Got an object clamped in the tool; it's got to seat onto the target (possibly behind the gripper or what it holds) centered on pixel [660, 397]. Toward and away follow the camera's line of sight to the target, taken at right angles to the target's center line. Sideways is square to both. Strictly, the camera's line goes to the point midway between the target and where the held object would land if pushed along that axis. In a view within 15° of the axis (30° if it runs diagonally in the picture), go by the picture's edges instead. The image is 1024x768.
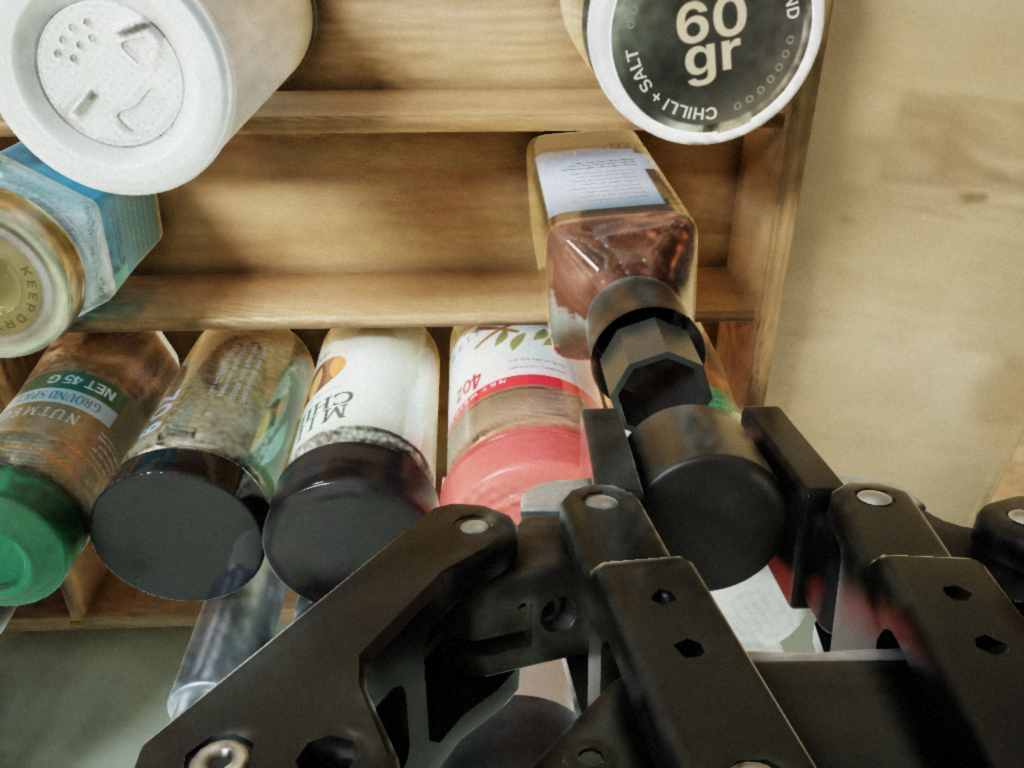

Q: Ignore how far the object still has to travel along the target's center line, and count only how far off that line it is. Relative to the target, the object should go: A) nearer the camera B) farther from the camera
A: A
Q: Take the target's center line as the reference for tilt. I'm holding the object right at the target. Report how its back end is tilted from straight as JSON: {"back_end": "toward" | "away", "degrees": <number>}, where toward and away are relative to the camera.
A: {"back_end": "toward", "degrees": 7}
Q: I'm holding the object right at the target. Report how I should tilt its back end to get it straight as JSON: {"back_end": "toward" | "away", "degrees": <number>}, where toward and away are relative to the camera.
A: {"back_end": "away", "degrees": 7}
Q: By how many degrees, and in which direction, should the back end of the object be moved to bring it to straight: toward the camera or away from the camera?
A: 7°, away from the camera
